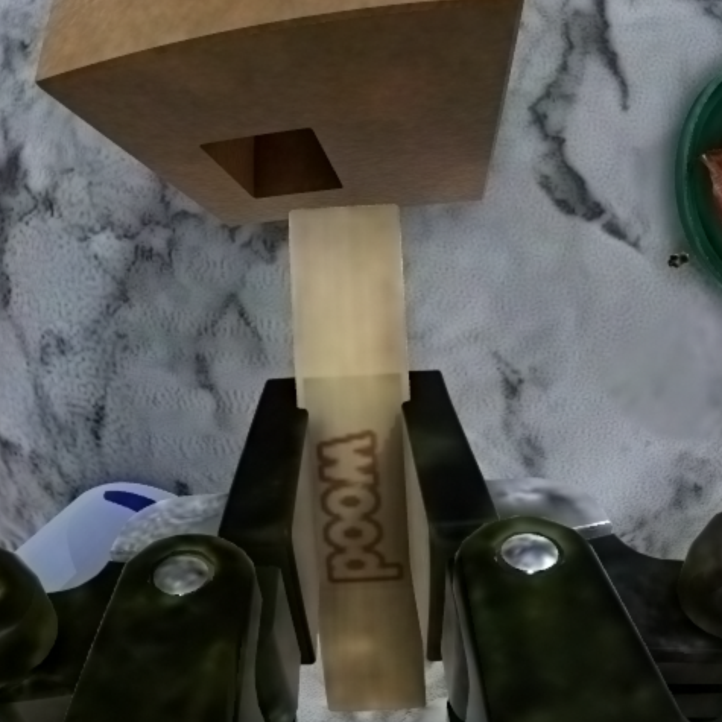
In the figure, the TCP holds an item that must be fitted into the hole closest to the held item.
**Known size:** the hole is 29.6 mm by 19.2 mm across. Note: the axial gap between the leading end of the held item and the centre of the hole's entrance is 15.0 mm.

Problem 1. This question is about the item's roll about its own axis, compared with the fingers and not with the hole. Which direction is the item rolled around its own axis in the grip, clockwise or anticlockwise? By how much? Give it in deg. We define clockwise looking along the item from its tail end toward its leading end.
anticlockwise, 2 degrees
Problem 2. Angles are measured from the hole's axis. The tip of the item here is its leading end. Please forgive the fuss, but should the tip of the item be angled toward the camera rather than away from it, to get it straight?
No
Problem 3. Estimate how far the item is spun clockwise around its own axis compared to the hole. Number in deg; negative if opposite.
7
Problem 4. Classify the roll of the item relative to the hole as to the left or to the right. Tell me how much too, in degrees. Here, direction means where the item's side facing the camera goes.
right, 7 degrees
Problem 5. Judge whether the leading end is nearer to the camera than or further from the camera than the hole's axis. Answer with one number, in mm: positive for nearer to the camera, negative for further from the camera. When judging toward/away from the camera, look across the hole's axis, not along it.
13.1
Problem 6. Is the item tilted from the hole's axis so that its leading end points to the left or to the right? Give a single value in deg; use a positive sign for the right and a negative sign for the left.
0
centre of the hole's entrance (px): (278, 168)
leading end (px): (347, 224)
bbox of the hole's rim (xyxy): [197, 127, 344, 198]
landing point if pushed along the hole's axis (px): (343, 135)
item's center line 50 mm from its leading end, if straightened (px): (371, 551)
